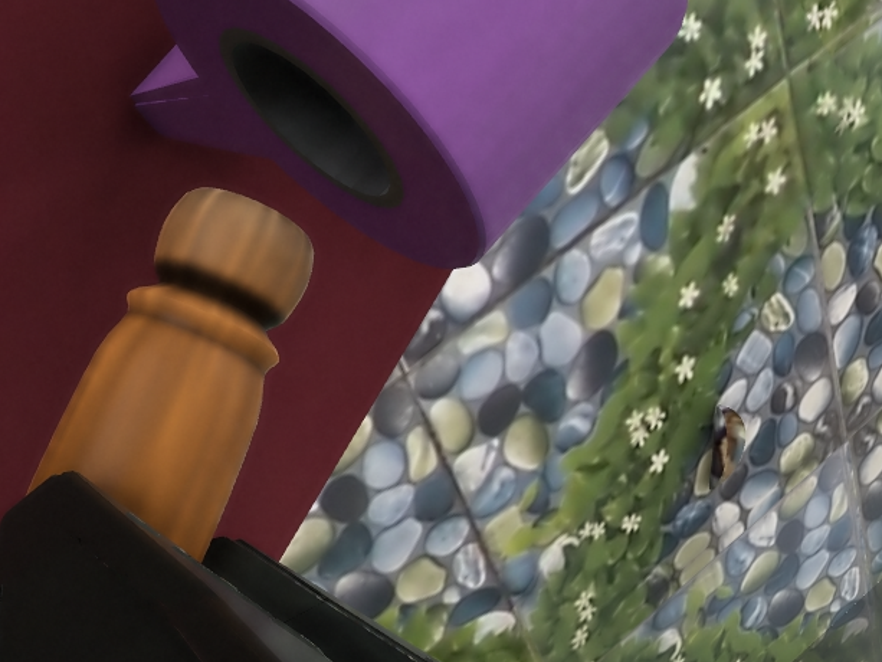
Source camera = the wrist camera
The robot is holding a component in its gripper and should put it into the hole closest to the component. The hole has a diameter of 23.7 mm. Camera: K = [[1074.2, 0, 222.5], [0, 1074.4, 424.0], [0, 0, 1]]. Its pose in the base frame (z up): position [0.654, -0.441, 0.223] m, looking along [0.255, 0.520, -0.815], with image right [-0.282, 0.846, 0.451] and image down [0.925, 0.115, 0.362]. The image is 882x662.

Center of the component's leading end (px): [252, 217]
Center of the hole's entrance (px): [309, 122]
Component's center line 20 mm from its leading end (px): [184, 370]
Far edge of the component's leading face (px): [240, 233]
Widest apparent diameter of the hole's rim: 212 px
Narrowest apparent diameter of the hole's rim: 63 px
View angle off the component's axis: 73 deg
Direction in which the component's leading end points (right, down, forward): [0.40, -0.91, 0.11]
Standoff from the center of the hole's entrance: 11.6 mm
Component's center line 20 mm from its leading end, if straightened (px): [139, 343]
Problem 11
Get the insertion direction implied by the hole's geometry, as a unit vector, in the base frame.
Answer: [-0.87, 0.50, 0.00]
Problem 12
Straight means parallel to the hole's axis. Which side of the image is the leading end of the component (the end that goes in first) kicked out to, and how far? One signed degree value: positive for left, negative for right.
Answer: 17°
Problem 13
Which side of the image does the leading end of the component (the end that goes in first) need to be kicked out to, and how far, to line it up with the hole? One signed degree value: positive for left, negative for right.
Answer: -17°
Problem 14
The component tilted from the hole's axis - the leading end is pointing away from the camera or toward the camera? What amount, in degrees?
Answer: 7 deg away
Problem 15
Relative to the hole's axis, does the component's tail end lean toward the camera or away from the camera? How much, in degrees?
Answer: 7 deg toward
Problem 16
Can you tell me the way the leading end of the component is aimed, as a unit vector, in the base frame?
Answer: [-0.93, 0.29, -0.24]
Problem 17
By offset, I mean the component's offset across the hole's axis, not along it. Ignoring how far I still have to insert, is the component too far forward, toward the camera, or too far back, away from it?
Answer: It's too far back.
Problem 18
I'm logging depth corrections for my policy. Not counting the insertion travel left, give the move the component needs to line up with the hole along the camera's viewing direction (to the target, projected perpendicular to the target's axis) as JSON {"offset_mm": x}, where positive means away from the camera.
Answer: {"offset_mm": -4.7}
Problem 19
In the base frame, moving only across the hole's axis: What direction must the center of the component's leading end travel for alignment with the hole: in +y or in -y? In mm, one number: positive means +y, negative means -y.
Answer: -3.8
